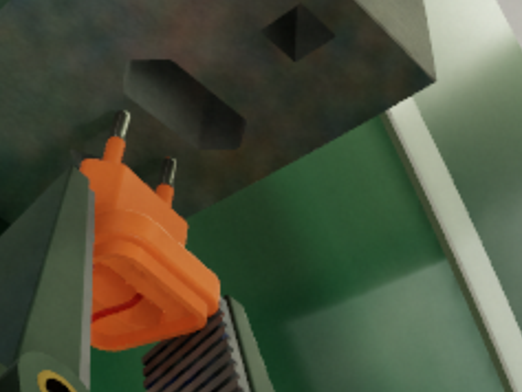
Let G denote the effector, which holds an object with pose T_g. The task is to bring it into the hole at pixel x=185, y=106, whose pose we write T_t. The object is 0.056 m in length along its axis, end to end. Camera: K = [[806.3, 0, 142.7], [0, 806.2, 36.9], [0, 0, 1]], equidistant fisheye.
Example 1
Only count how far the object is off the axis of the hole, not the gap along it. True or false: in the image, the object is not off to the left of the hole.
False
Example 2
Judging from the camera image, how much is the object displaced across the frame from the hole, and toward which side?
7.0 mm toward the left
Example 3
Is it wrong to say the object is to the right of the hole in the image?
Yes
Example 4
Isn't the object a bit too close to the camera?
No
